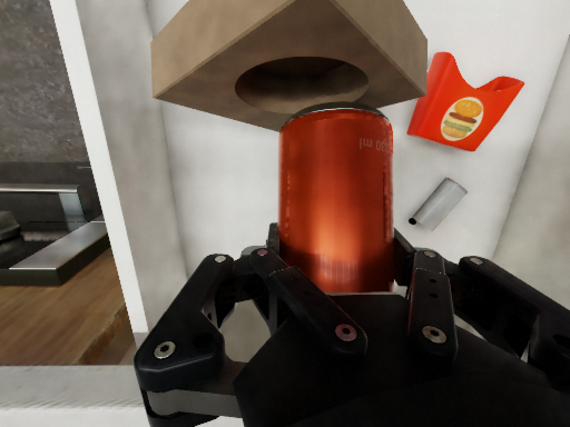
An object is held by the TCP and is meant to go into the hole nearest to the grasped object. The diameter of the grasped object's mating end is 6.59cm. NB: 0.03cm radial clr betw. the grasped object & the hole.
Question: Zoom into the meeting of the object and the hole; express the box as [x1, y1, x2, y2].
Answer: [170, 30, 510, 370]
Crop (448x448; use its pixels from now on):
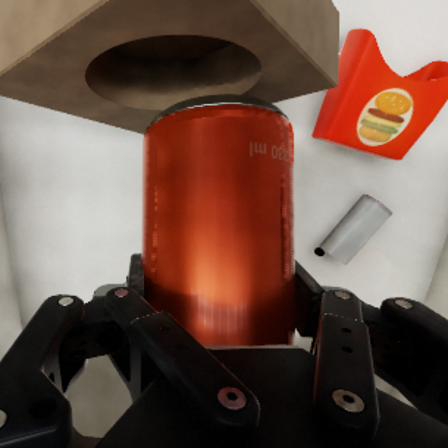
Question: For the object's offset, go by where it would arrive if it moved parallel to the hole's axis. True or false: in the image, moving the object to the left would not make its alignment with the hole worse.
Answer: True
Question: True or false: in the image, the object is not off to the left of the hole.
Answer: True
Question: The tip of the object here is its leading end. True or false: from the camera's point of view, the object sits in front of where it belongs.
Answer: False
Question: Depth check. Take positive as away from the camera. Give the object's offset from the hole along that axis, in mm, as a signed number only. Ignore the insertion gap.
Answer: +24.1
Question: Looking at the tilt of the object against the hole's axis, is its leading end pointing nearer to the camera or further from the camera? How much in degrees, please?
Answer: 4° further
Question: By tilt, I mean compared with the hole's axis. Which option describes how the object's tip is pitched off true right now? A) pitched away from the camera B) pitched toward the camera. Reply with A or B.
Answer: A
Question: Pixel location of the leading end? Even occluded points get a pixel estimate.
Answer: (214, 119)
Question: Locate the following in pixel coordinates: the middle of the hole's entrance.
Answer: (172, 82)
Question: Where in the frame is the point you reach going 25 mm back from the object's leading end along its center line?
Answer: (215, 174)
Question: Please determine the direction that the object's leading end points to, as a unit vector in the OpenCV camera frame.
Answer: [0.00, -1.00, 0.03]
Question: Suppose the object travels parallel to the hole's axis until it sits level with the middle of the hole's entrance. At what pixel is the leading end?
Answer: (214, 101)
